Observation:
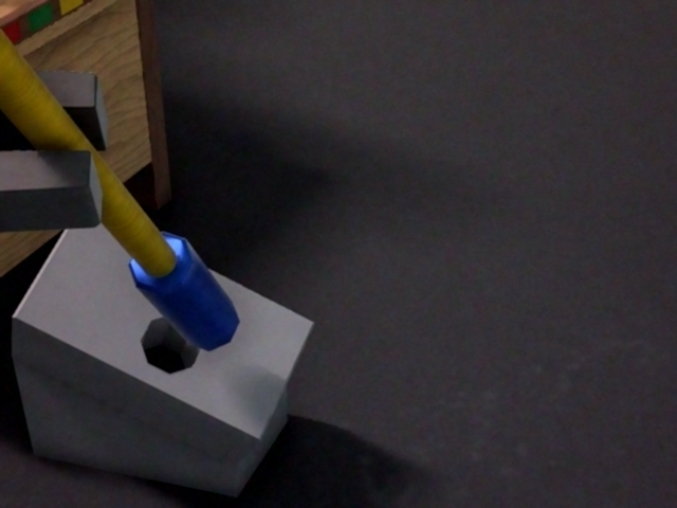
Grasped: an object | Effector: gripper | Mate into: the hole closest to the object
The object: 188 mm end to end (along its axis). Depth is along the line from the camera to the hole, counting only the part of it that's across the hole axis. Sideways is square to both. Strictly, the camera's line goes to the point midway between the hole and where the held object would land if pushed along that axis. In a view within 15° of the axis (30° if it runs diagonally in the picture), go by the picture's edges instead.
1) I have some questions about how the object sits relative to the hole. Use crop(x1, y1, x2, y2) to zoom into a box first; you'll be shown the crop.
crop(40, 220, 300, 480)
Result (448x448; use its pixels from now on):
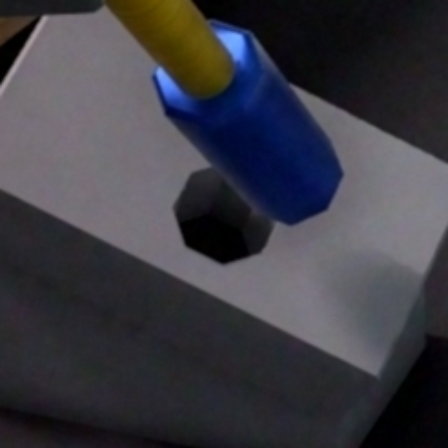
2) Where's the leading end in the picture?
(296, 179)
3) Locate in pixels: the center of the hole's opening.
(226, 212)
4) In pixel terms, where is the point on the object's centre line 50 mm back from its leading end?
(183, 44)
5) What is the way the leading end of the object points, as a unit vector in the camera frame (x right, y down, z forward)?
[0.18, 0.39, 0.90]
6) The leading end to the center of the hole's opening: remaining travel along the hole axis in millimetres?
16 mm
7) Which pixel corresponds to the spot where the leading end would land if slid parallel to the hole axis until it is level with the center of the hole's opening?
(279, 210)
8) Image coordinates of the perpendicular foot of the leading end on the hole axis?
(240, 182)
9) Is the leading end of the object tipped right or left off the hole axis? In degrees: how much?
Right, 24°
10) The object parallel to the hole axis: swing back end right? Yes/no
Yes
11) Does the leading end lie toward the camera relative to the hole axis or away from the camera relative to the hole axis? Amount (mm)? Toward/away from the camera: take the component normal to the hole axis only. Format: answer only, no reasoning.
Away, 4 mm
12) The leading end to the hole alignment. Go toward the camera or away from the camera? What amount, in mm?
Toward, 4 mm
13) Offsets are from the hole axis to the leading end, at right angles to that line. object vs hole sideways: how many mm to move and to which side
7 mm, left
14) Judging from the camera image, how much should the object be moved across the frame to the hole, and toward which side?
7 mm toward the left
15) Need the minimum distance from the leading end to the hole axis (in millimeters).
8 mm
